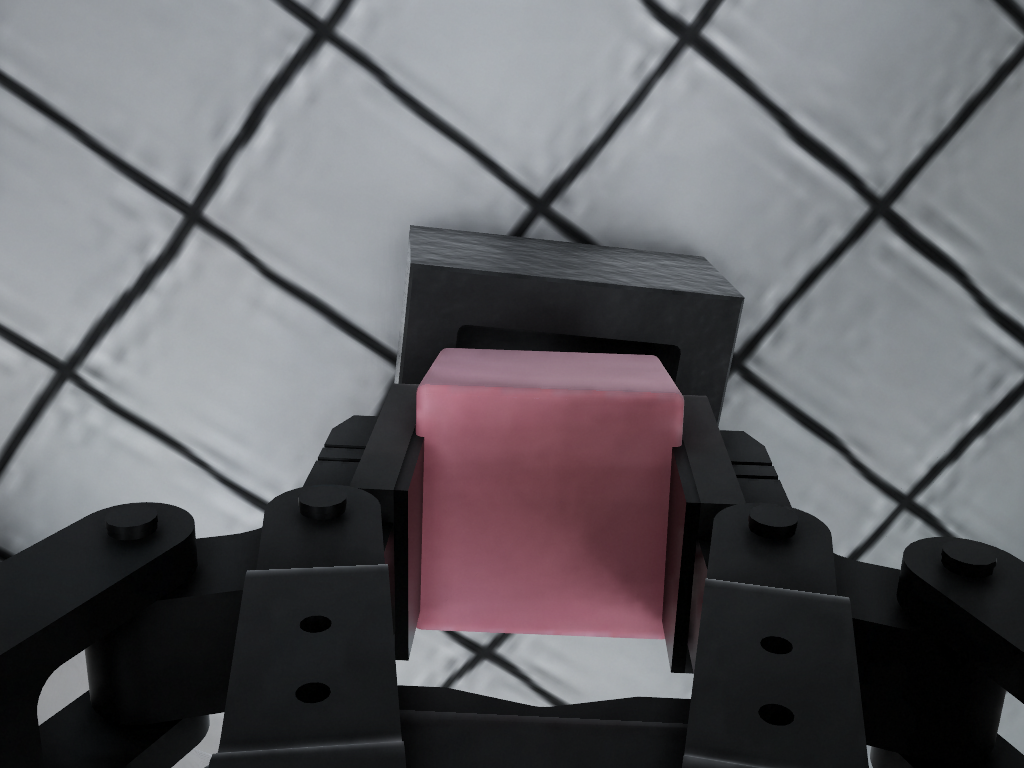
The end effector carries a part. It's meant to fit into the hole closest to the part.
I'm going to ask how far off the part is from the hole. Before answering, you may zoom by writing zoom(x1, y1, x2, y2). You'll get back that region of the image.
zoom(340, 180, 850, 690)
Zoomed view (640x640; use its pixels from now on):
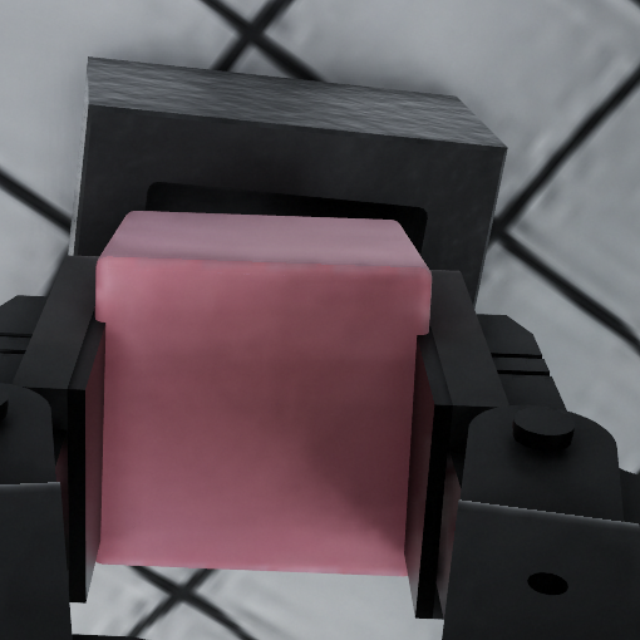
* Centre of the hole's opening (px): [271, 322]
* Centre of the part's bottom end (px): [258, 344]
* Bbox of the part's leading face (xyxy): [120, 209, 401, 476]
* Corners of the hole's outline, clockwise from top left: [148, 180], [429, 208], [383, 452], [119, 432]
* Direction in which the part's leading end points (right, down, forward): [0.03, -0.17, 0.98]
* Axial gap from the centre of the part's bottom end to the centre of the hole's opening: 1.16 cm
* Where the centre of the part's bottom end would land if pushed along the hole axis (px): [248, 307]
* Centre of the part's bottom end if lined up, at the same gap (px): [282, 359]
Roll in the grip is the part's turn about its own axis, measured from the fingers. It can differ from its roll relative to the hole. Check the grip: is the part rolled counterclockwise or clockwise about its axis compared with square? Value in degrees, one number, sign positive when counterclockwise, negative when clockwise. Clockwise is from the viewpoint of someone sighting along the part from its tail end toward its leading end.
0
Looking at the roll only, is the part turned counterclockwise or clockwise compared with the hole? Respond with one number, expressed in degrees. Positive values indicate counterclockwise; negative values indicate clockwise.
5
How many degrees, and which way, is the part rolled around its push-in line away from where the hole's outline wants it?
5° counterclockwise.
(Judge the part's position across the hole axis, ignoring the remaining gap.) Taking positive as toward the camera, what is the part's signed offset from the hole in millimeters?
+2.9 mm
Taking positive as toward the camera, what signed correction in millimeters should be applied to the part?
-2.9 mm
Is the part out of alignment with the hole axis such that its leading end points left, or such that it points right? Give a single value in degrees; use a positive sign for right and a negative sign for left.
3
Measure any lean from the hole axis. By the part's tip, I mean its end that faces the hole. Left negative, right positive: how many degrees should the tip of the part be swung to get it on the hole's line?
-3°
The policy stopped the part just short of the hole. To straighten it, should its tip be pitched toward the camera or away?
Its tip should be pitched toward the camera.
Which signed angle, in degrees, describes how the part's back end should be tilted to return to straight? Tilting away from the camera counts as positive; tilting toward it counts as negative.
+12°
